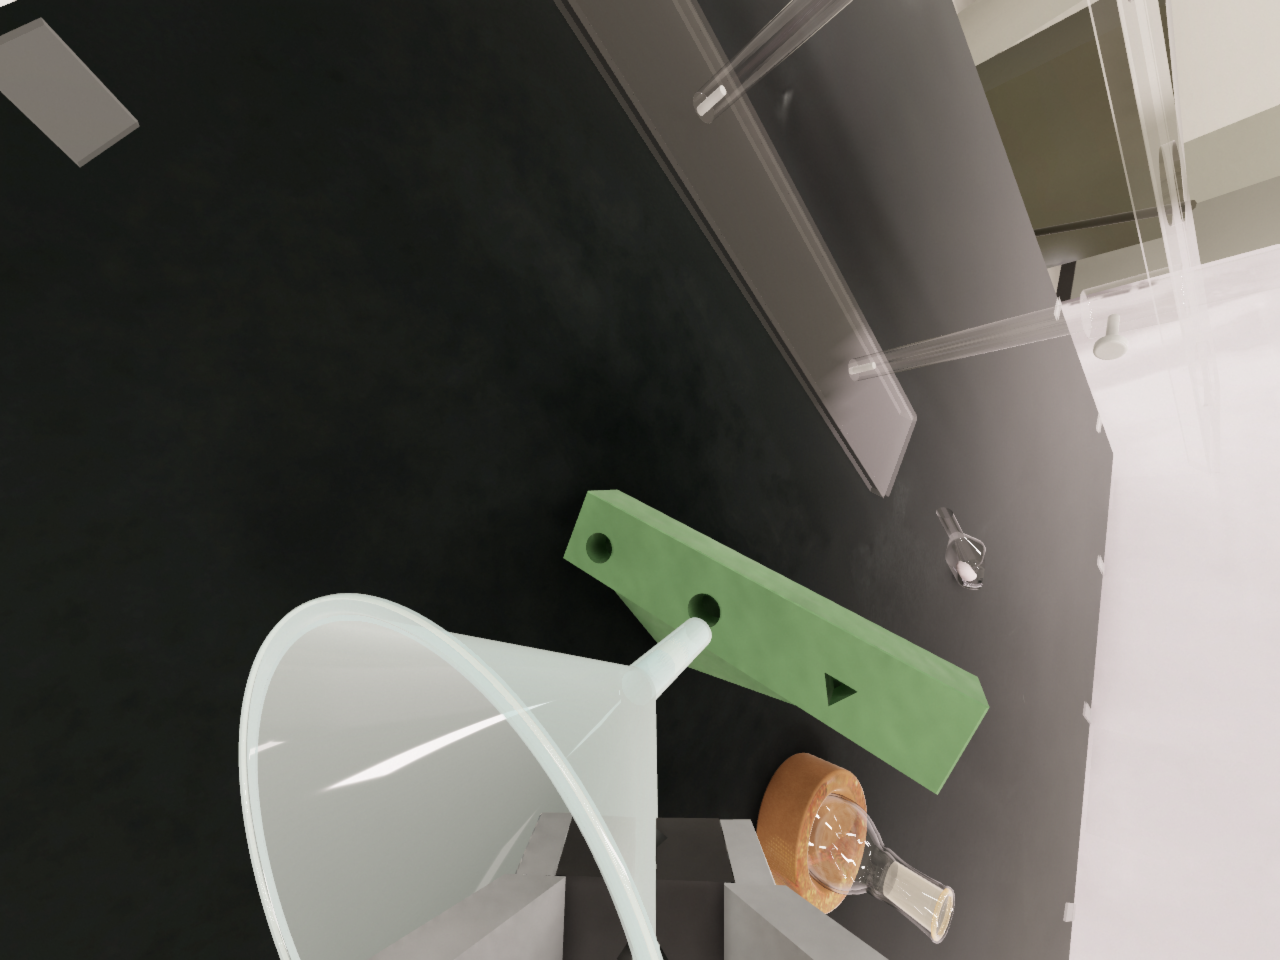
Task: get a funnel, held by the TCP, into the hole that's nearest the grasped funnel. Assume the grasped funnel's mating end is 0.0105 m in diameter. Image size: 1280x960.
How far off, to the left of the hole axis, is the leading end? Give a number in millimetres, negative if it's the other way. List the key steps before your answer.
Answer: Leading end at [697, 632], hole at [703, 610]
Gap along the axis ≈ 14.1 mm
Pushed straight in, it lands at [711, 621]
Its miss has a component of 8.0 px to the right
Scale that way ≈ 2.67 px/mm
Offset = 8.0 / 2.67 = 3.0 mm
Answer: -3.0

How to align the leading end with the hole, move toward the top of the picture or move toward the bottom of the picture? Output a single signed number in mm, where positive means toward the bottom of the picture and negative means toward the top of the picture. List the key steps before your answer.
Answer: Leading end at [697, 632], hole at [703, 610]
Gap along the axis ≈ 14.1 mm
Pushed straight in, it lands at [711, 621]
Its miss has a component of 9.7 px toward the bottom of the picture
Scale that way ≈ 2.79 px/mm
Offset = 9.7 / 2.79 = 3.5 mm
Answer: -3.5

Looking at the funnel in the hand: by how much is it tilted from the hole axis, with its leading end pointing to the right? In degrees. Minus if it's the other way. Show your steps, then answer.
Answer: Leading end at [697, 632]
50 mm back along its center line: [616, 706]
If it were straight, that would be at [621, 689]
The difference has a component of 6.3 px to the left
At about 3.66 px/mm, that's 6.3 / 3.66 = 1.7 mm
Its back end leans asin(1.7 / 50) = 2° that way, so its leading end points to the right
Answer: 2

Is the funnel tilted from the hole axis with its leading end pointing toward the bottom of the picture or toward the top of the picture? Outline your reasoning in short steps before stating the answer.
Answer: Leading end at [697, 632]
50 mm back along its center line: [616, 706]
If it were straight, that would be at [621, 689]
The difference has a component of 18.8 px toward the bottom of the picture
At about 4.11 px/mm, that's 18.8 / 4.11 = 4.6 mm
Its back end leans asin(4.6 / 50) = 5° that way, so its leading end points toward the top of the picture
Answer: up

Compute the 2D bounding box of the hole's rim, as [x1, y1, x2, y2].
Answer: [687, 593, 720, 628]

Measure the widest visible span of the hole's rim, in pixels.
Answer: 36

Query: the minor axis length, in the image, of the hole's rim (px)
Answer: 31

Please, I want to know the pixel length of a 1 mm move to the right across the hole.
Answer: 2.7

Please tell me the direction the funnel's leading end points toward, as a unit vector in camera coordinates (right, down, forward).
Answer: [0.50, -0.09, 0.86]
